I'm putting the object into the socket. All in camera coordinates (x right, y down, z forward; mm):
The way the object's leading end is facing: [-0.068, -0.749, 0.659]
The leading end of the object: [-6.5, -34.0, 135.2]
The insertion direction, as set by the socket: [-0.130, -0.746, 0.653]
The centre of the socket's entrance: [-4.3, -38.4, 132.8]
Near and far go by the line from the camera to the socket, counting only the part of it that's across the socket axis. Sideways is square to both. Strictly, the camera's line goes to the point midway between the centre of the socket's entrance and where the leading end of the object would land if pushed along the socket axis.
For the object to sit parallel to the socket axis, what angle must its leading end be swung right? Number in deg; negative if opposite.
-4
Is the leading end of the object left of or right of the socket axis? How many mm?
Left, 3 mm
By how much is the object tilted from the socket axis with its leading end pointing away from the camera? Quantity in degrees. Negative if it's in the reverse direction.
1
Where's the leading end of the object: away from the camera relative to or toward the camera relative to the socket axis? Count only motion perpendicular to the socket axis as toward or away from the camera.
Away
